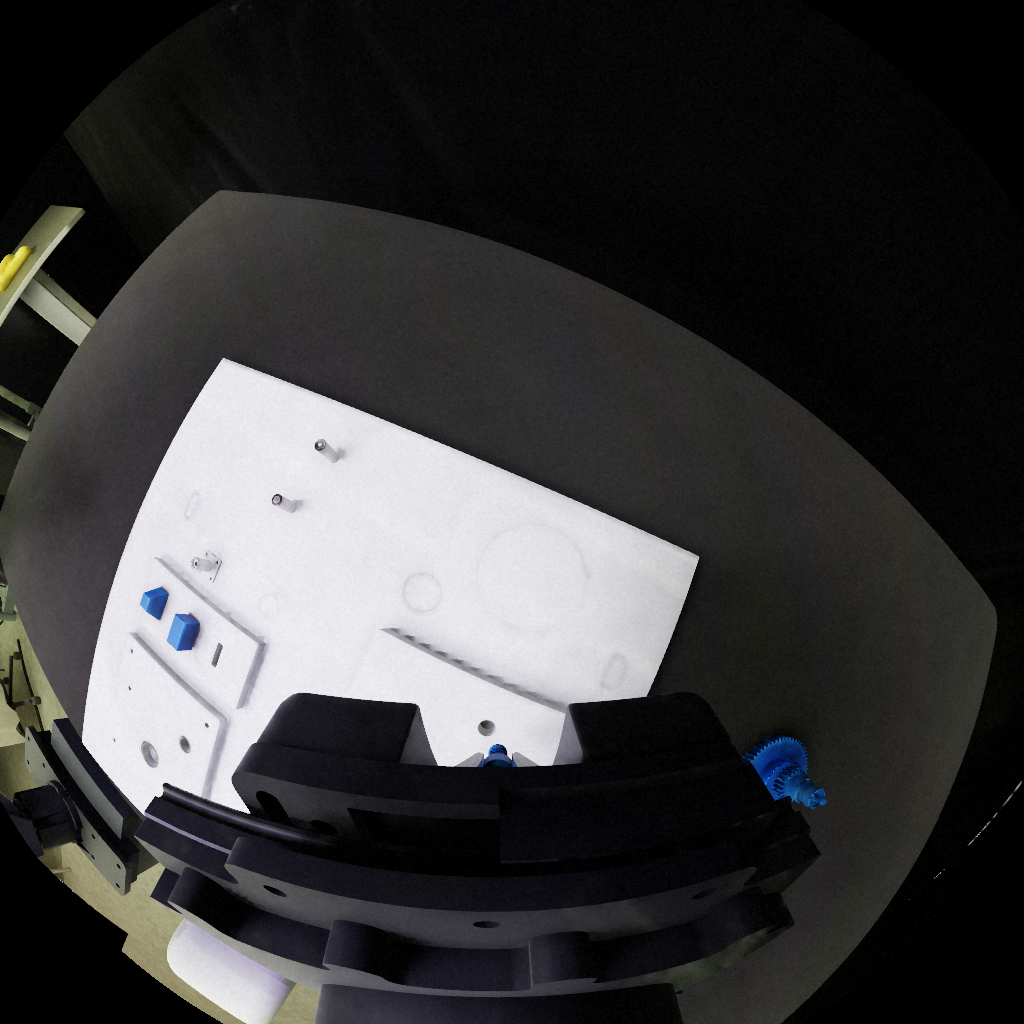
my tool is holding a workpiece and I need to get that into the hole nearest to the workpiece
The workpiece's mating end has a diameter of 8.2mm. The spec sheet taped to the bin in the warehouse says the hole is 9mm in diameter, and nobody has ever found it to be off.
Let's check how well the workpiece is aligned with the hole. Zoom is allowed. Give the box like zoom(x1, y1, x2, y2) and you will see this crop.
zoom(440, 690, 540, 790)
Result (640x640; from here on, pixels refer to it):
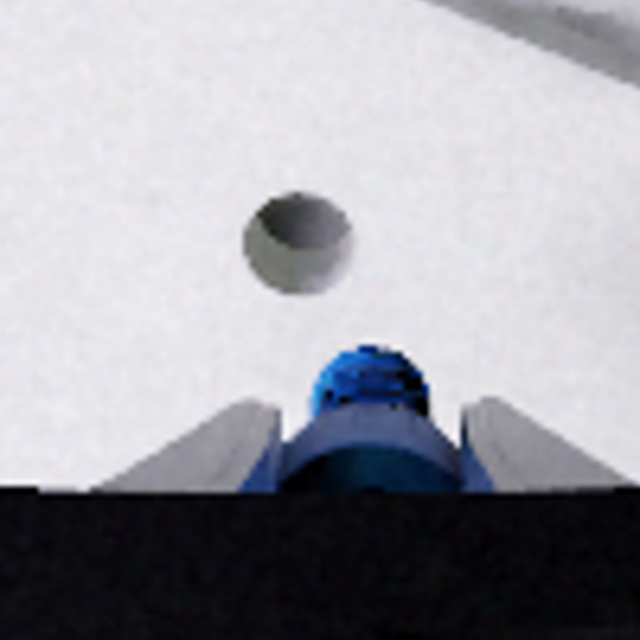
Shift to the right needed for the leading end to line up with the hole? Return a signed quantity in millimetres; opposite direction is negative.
-6.4
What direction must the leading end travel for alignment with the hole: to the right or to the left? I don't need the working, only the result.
left
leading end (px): (370, 397)
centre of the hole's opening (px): (300, 245)
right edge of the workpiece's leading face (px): (431, 403)
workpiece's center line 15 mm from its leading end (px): (369, 467)
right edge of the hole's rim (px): (356, 251)
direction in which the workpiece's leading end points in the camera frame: [-0.03, 0.27, 0.96]
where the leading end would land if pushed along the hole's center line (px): (378, 250)
